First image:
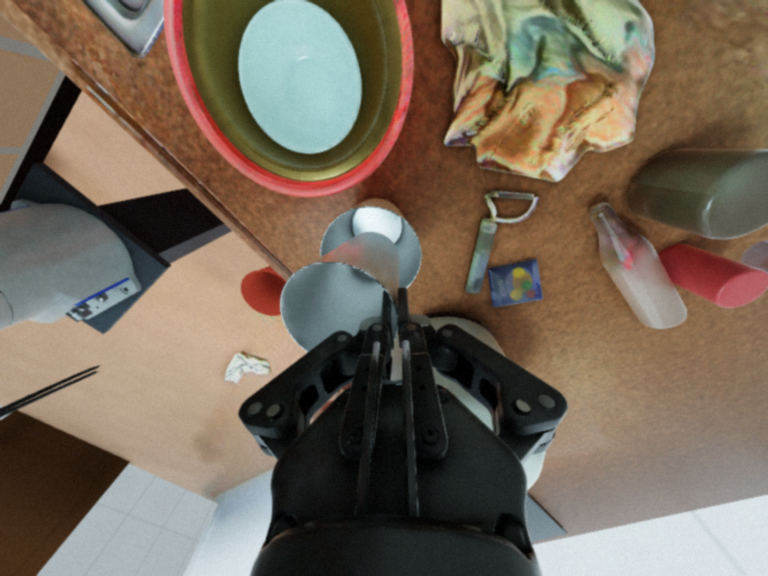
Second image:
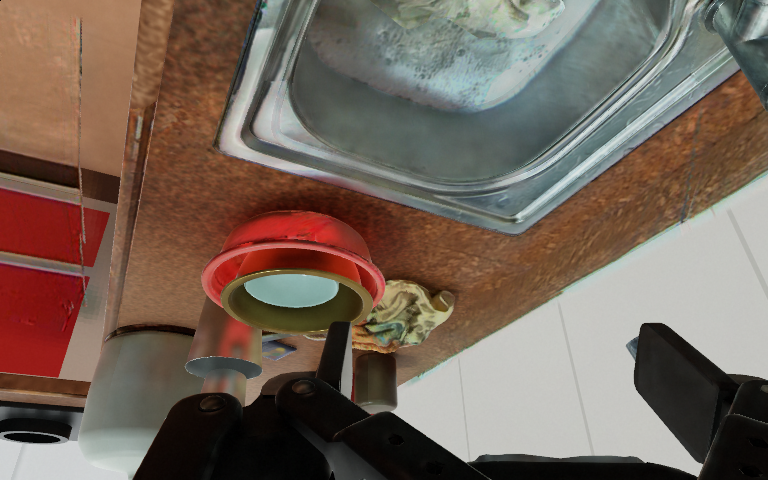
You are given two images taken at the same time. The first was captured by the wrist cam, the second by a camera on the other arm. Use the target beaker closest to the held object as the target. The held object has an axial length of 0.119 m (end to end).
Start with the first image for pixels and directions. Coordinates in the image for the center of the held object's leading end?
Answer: [372, 258]

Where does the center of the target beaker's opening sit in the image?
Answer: [370, 258]

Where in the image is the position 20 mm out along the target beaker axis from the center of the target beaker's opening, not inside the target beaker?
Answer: [369, 265]

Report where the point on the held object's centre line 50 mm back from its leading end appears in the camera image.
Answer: [362, 276]

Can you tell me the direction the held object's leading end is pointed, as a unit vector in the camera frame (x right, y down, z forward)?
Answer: [0.15, -0.44, 0.89]

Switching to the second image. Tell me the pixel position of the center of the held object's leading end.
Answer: [227, 376]

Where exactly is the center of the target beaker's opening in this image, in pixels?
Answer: [224, 369]

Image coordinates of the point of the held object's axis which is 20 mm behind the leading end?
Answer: [224, 389]

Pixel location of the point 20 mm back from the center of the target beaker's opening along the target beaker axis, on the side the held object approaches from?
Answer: [222, 382]

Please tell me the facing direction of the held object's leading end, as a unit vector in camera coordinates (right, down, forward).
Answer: [-0.01, -0.77, 0.64]

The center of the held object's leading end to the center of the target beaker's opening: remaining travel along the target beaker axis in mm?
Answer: 10.3 mm

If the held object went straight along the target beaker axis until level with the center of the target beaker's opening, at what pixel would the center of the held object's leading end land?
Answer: [227, 369]

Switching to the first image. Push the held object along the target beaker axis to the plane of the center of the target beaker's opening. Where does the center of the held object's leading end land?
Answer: [373, 254]

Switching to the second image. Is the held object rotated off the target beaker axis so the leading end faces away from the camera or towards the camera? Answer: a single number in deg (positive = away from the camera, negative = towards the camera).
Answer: 7

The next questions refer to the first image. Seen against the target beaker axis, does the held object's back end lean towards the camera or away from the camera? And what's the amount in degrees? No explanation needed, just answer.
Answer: Towards, 1°

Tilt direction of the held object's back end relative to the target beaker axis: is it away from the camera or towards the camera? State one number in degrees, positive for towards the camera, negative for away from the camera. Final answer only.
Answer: 1
